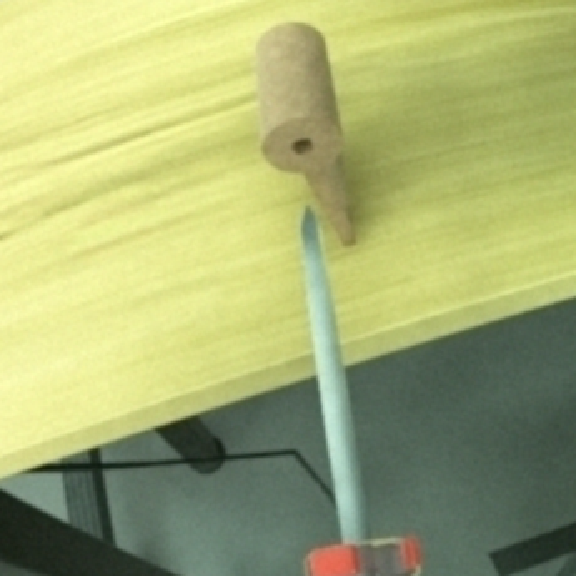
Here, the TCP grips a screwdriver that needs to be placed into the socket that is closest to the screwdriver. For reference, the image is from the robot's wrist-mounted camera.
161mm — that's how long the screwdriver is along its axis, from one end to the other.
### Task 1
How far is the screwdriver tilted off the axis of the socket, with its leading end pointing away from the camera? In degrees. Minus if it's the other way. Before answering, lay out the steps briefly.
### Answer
Leading end at [308, 206]
50 mm back along its center line: [335, 405]
If it were straight, that would be at [334, 394]
The difference has a component of 12.1 px further from the camera
At about 1.91 px/mm, that's 12.1 / 1.91 = 6.3 mm
Its tail end leans asin(6.3 / 50) = 7° that way, so its leading end points nearer to the camera
Answer: -7

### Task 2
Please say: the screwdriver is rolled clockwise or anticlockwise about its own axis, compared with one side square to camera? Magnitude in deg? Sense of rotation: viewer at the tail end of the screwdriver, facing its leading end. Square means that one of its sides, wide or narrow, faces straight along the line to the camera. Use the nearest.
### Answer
Unclear from this view: probably between 10° clockwise and 20° anticlockwise. A closer look or another angle would help.

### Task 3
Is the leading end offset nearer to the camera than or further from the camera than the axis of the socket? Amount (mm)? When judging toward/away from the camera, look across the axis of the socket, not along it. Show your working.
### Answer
Leading end at [308, 206], socket at [302, 146]
Gap along the axis ≈ 20.6 mm
Pushed straight in, it lands at [300, 147]
Its miss has a component of 0.3 px further from the camera
Scale that way ≈ 2.68 px/mm
Offset = 0.3 / 2.68 = 0.1 mm
Answer: Further, 0.1 mm
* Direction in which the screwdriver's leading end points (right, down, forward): [-0.17, -0.95, 0.27]
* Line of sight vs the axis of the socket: 45°
